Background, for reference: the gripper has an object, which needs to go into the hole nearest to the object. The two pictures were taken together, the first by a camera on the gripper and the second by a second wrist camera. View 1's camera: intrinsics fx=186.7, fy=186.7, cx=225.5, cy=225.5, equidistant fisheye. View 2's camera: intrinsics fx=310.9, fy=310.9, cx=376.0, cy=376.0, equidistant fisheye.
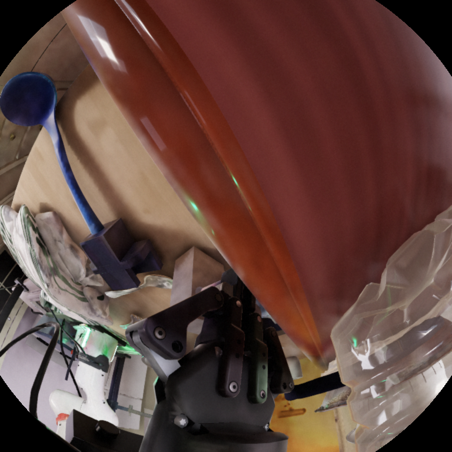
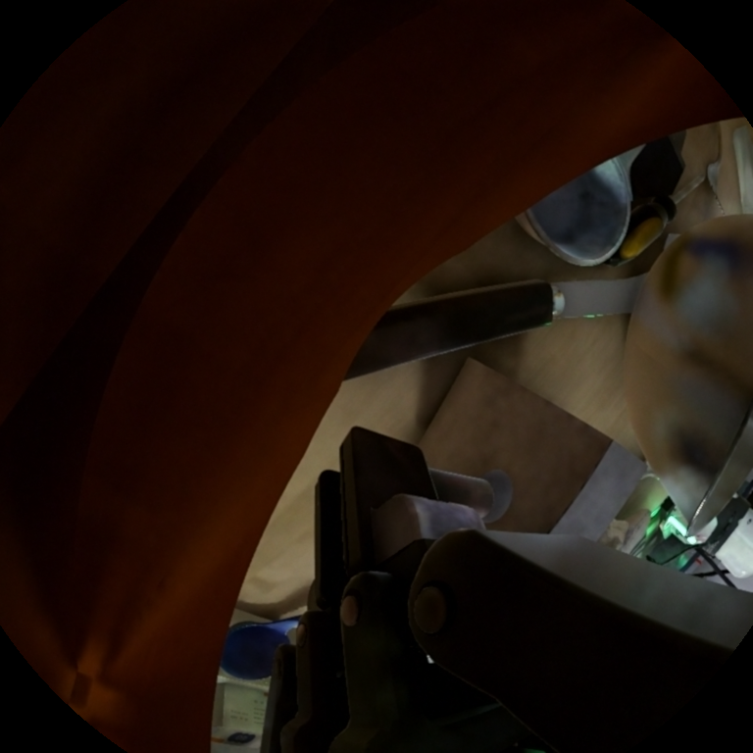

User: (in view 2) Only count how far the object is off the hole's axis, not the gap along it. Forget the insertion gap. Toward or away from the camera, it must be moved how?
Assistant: Away from the camera
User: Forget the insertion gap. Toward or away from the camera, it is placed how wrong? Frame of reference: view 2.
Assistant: Too much toward the camera
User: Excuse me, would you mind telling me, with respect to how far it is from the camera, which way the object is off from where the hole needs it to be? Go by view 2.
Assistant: Too near the camera
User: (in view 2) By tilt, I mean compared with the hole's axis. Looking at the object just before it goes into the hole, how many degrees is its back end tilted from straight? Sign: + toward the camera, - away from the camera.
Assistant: +5.9°
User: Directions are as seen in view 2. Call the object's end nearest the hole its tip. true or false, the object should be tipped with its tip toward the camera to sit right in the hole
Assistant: true
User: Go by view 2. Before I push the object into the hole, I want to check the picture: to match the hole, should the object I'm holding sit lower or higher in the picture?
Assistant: higher
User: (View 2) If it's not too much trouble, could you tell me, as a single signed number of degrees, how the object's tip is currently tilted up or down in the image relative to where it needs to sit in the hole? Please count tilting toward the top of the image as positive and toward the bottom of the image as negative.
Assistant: +4.7°
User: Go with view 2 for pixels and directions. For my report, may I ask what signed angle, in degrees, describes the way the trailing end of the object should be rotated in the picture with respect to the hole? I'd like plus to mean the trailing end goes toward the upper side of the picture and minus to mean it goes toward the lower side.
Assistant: +4.7°
